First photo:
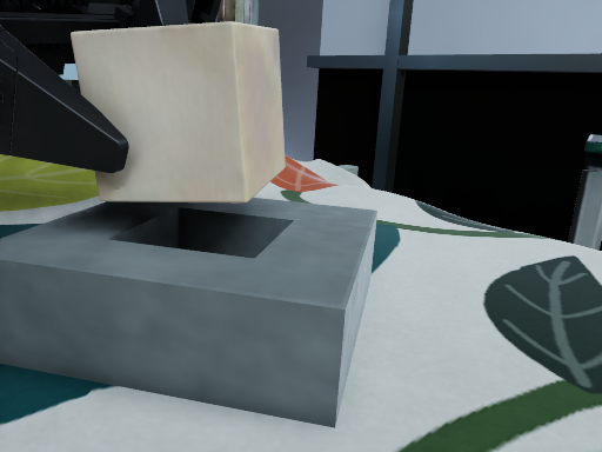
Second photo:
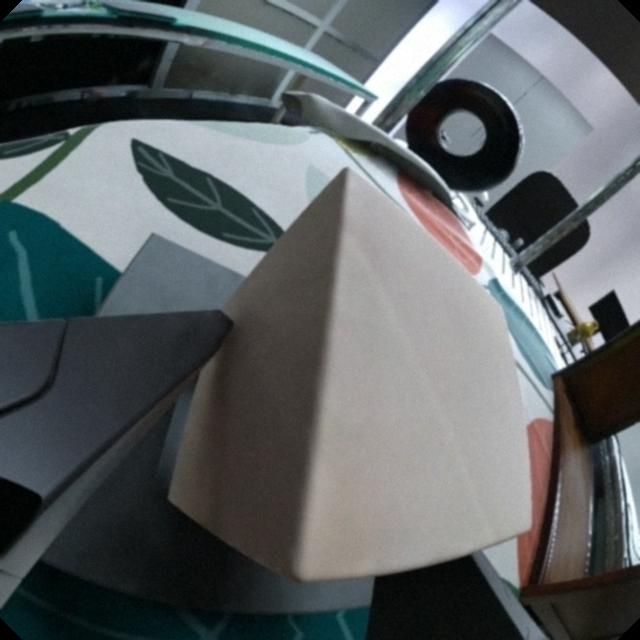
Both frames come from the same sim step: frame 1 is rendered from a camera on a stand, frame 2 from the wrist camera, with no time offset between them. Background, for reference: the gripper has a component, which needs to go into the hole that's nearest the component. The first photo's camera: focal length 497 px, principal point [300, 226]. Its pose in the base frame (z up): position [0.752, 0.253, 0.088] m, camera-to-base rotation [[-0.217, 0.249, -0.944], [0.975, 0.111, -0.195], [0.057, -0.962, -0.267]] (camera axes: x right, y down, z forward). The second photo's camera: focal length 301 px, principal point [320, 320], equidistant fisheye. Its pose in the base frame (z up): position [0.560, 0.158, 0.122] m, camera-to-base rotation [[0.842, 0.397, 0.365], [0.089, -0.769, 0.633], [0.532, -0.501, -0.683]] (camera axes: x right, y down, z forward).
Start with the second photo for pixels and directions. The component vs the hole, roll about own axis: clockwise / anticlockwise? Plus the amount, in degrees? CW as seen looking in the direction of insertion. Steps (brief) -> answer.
Across its leading end, its midline runs from [268, 522] to [298, 343]
Matched to the hole, that would run from [265, 522] to [299, 344]
So it's rolled about 2° anticlockwise
=> 2° anticlockwise
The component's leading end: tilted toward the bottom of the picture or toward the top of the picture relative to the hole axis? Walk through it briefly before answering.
Leading end at [283, 426]
50 mm back along its center line: [465, 372]
If it were straight, that would be at [446, 335]
The difference has a component of 41.7 px toward the bottom of the picture
At about 7.12 px/mm, that's 41.7 / 7.12 = 5.9 mm
Its back end leans asin(5.9 / 50) = 7° that way, so its leading end points toward the top of the picture
=> Up
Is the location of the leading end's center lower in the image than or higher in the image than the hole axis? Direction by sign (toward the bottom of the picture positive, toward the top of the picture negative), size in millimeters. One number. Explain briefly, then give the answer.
Leading end at [283, 426], hole at [255, 428]
Gap along the axis ≈ 16.7 mm
Pushed straight in, it lands at [259, 438]
Its miss has a component of 10.3 px toward the bottom of the picture
Scale that way ≈ 3.29 px/mm
Offset = 10.3 / 3.29 = 3.1 mm
=> 3.1
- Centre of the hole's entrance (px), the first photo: [210, 228]
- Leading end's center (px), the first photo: [201, 183]
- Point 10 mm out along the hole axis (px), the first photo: [210, 202]
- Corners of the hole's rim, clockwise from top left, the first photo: [107, 239], [176, 207], [294, 220], [256, 258]
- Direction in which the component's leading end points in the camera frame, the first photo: [0.05, 0.95, 0.32]
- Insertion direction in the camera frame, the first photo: [-0.06, 0.96, 0.27]
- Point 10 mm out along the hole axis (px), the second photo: [268, 421]
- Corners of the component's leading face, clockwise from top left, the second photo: [221, 307], [360, 370], [346, 528], [166, 502]
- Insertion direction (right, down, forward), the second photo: [-0.53, 0.50, 0.68]
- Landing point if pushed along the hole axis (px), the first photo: [201, 229]
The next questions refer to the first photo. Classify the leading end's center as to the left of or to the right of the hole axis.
Left
